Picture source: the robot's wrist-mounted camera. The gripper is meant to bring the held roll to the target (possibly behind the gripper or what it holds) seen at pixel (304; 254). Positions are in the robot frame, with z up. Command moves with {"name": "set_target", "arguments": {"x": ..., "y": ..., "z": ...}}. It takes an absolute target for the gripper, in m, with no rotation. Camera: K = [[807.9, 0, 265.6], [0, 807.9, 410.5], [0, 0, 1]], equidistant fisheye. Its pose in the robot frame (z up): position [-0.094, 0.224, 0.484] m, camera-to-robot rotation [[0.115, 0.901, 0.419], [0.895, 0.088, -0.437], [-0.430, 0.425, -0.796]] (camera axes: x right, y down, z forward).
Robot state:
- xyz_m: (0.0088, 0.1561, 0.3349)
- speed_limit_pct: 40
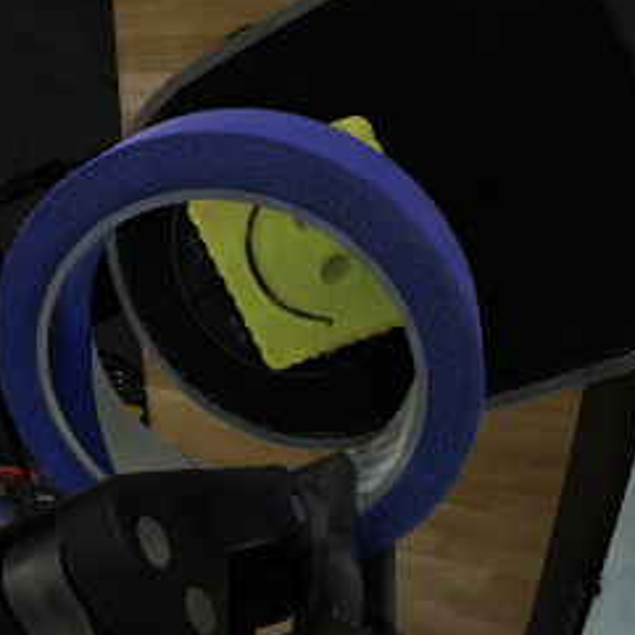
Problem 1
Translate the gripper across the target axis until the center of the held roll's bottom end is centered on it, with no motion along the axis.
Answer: {"name": "set_target", "arguments": {"x": -0.0034, "y": 0.1607, "z": 0.3349}}
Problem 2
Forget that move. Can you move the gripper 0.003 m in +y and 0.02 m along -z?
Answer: {"name": "set_target", "arguments": {"x": 0.0088, "y": 0.1591, "z": 0.3149}}
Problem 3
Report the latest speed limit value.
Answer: 40%
